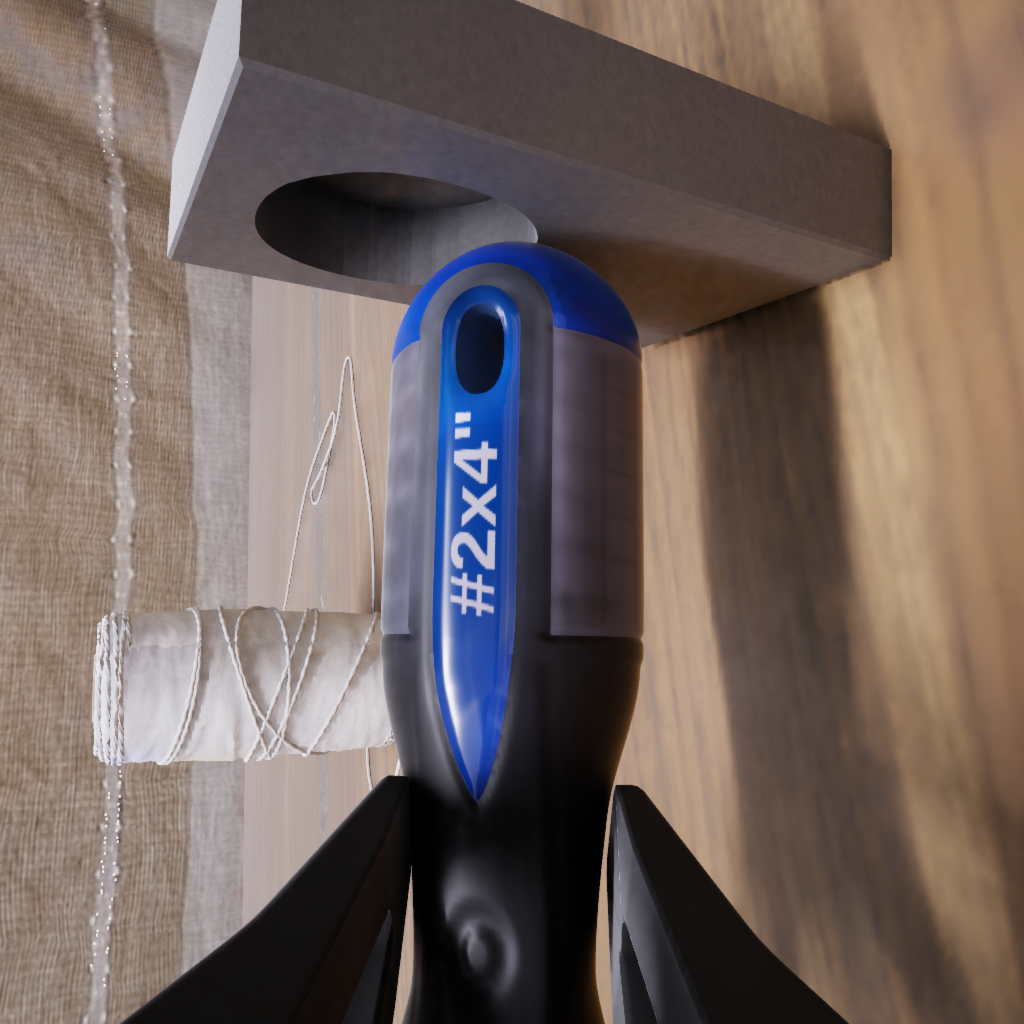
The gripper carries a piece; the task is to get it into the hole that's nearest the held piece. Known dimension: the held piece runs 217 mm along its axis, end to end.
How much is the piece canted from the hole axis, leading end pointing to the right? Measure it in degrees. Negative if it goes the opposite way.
0.0

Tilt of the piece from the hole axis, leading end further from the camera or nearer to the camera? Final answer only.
Further

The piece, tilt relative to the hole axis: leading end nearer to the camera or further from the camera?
Further

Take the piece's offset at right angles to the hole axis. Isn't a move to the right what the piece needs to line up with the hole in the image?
No

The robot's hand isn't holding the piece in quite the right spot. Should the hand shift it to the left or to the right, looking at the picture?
It should shift it to the left.
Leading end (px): (517, 260)
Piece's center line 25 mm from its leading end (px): (514, 433)
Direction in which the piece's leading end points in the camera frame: [0.02, -0.98, 0.17]
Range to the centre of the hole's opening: 12.2 cm
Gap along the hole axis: 2.1 mm
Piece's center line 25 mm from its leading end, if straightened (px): (512, 437)
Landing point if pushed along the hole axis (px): (518, 246)
